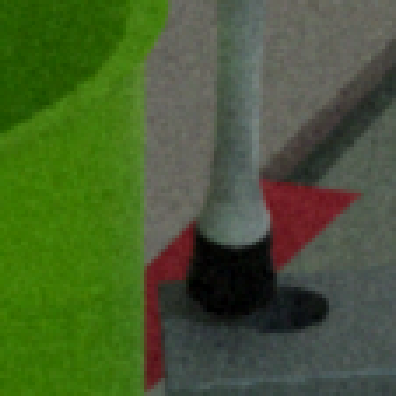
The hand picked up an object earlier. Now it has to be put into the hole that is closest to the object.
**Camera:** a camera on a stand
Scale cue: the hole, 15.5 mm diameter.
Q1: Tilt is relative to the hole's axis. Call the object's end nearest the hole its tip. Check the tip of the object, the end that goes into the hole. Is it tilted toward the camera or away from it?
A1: Away from it

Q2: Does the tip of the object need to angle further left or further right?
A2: Further right

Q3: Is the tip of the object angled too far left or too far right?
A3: Too far left

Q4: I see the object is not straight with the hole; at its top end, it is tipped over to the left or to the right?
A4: It is tipped to the right.

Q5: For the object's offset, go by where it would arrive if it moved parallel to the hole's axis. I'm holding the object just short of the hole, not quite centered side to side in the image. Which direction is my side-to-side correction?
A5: Rightward.
